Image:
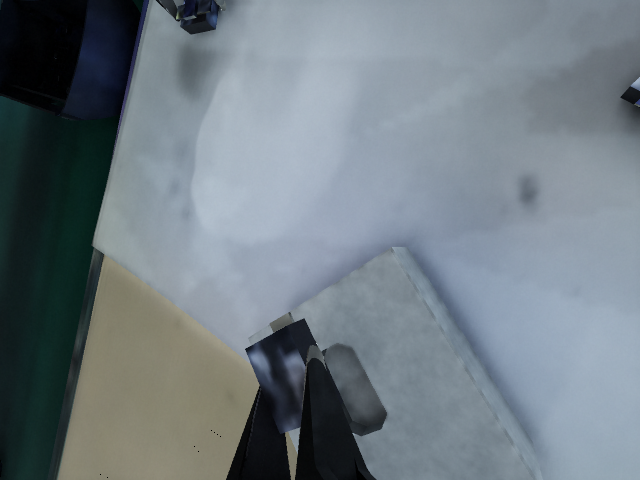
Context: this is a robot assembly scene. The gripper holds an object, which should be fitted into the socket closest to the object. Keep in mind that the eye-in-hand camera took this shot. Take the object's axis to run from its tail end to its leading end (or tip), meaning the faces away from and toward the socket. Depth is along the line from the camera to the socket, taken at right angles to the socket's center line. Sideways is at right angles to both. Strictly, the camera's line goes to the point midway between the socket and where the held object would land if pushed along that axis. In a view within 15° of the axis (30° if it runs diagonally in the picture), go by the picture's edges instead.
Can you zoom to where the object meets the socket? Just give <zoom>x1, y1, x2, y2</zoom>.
<zoom>150, 160, 470, 480</zoom>
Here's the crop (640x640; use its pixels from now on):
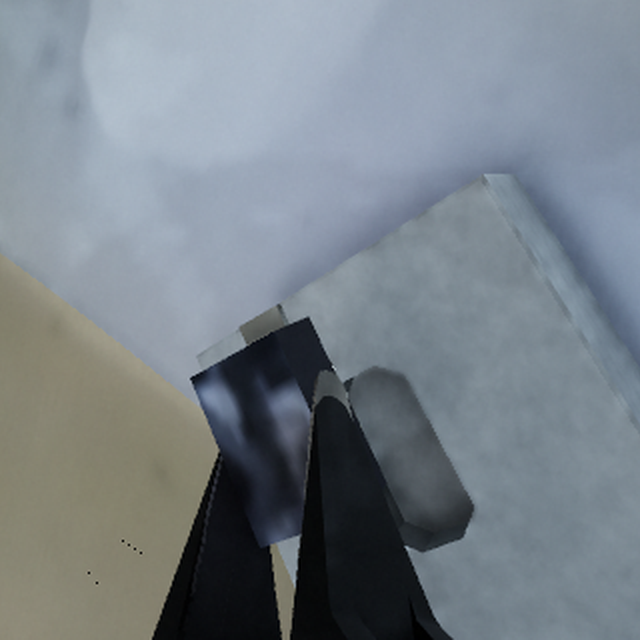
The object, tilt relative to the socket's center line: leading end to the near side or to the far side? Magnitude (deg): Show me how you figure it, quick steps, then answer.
If it were straight, the object would be seen about 37° from end-on
It's seen about 40° from end-on
Its tail end leans 40 - 37 = 3° to the far side, so its leading end points to the near side
Answer: Near side, 3°
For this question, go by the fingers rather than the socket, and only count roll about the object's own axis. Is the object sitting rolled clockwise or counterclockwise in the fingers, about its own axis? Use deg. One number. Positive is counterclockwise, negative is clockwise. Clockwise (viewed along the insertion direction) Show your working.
Across its leading end, its midline runs from [299, 376] to [329, 442]
Square in the fingers, that would run from [299, 376] to [329, 441]
So it's rolled about 1° clockwise
Answer: -1
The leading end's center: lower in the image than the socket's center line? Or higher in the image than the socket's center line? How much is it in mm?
Higher, 15.3 mm
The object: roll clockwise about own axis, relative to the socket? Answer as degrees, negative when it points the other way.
2
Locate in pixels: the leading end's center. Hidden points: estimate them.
[314, 408]
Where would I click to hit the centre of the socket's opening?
[397, 457]
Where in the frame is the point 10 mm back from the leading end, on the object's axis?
[276, 434]
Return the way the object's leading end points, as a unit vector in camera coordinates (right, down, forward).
[0.51, -0.02, 0.86]
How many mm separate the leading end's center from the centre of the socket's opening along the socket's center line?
30.8 mm
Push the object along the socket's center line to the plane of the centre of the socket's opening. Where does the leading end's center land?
[390, 358]
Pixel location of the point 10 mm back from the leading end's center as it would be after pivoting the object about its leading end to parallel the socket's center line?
[279, 431]
